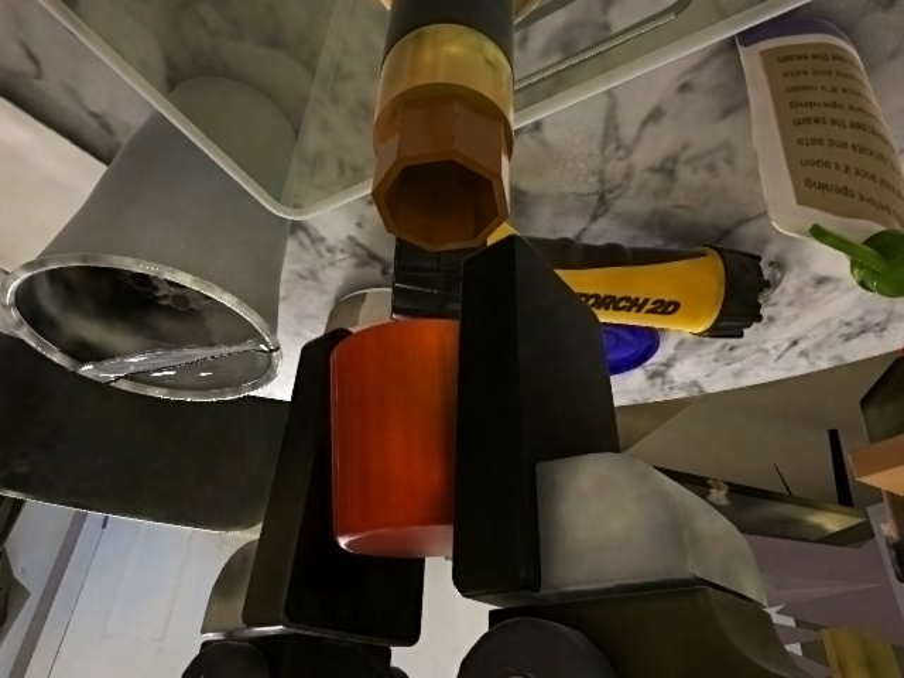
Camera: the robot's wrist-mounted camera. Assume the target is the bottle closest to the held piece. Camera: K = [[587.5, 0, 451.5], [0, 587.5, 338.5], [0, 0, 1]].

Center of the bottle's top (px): (441, 205)
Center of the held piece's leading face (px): (426, 362)
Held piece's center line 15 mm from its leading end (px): (428, 484)
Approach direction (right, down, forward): [0.04, -0.83, 0.55]
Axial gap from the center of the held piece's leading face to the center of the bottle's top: 21.4 mm
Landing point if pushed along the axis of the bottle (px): (436, 235)
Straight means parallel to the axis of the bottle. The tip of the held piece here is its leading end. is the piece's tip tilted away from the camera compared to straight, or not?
no
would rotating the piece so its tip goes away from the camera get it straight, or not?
yes
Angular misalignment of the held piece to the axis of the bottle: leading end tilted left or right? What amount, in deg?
5° left
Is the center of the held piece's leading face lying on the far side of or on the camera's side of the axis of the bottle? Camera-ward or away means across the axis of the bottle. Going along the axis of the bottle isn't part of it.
Far side
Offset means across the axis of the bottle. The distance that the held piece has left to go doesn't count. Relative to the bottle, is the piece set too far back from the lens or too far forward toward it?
Too far back from the lens, 5.9 mm.
